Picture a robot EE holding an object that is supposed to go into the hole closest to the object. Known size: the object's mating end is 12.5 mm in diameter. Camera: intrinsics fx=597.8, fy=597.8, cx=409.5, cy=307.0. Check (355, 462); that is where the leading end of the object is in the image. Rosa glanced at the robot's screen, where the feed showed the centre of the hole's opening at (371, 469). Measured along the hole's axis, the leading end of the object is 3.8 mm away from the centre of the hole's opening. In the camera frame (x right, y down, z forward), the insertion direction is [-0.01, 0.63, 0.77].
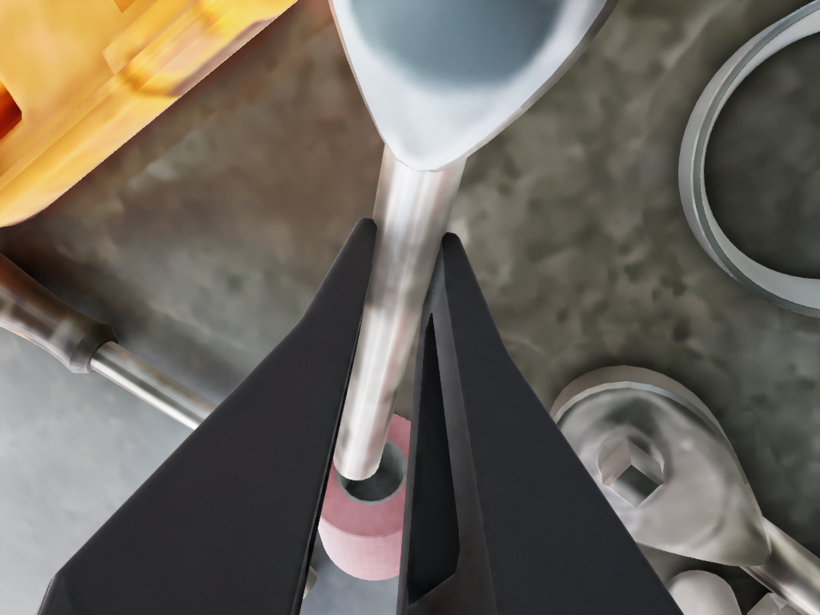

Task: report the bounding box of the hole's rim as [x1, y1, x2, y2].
[339, 439, 404, 501]
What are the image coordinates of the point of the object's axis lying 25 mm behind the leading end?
(368, 407)
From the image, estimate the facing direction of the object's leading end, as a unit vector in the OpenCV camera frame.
[-0.18, 0.71, 0.68]
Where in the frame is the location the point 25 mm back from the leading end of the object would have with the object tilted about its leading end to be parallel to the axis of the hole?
(349, 417)
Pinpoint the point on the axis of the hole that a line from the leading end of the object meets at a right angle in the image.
(371, 463)
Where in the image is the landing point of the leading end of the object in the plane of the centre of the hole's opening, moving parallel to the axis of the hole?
(356, 468)
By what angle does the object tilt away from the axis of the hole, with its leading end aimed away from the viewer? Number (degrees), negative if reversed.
-5
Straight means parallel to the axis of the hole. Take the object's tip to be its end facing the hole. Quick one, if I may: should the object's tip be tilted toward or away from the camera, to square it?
Away
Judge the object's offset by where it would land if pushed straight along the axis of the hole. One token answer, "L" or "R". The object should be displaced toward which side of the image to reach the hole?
R
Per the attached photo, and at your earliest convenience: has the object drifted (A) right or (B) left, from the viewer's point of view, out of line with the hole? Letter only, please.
B
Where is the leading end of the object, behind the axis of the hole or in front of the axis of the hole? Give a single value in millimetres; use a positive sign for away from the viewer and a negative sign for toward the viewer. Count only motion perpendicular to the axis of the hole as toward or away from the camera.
1
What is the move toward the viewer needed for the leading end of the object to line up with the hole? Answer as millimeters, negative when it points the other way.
1
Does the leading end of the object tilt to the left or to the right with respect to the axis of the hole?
Left
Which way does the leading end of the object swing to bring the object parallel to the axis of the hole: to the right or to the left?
Right
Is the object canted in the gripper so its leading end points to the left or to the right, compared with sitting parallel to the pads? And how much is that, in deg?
0°
